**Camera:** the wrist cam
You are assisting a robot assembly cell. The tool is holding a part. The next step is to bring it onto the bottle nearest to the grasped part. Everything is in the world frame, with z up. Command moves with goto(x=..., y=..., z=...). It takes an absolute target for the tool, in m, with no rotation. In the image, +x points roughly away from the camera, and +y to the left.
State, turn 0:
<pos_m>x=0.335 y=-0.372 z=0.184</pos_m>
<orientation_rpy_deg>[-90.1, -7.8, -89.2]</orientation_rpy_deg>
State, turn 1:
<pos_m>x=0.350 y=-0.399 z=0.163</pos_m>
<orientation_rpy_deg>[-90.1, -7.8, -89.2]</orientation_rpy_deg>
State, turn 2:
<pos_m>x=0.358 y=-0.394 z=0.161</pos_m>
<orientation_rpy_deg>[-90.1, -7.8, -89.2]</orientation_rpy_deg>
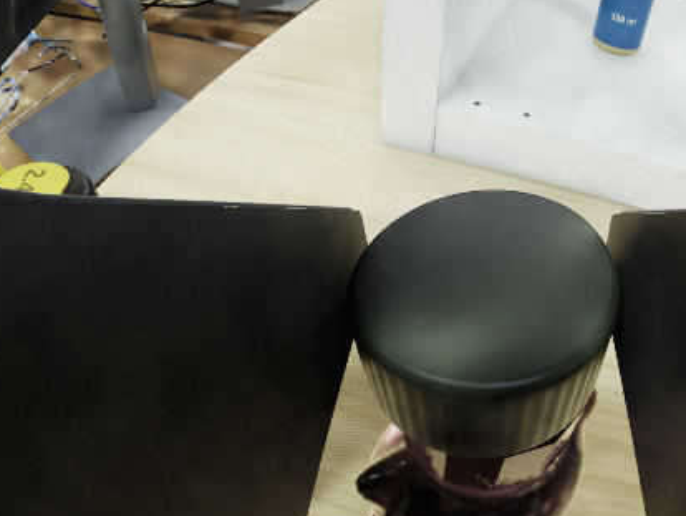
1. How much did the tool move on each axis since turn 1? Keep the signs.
x=0.008 y=0.005 z=-0.002
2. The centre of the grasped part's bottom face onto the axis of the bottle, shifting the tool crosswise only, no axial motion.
goto(x=0.358, y=-0.396, z=0.161)
